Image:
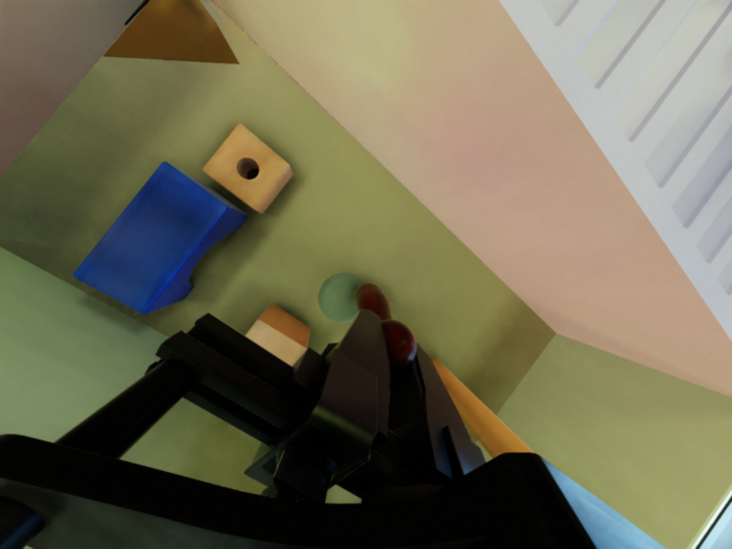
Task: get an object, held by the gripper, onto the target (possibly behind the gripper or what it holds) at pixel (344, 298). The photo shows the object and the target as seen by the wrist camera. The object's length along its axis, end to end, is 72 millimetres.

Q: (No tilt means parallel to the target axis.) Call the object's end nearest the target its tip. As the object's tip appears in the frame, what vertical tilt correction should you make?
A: Tip tilted down
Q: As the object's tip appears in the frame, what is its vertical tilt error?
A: Tip tilted up
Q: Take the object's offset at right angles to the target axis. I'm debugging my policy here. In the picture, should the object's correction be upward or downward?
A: Downward
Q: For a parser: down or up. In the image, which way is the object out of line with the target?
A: up
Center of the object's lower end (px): (367, 295)
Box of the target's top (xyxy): [318, 272, 369, 322]
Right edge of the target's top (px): (369, 296)
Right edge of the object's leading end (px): (380, 294)
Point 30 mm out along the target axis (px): (350, 311)
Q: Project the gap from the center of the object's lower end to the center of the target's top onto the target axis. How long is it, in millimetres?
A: Unclear from nearly end-on: roughly 0 to 7 mm. A side view would help.
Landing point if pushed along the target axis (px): (366, 294)
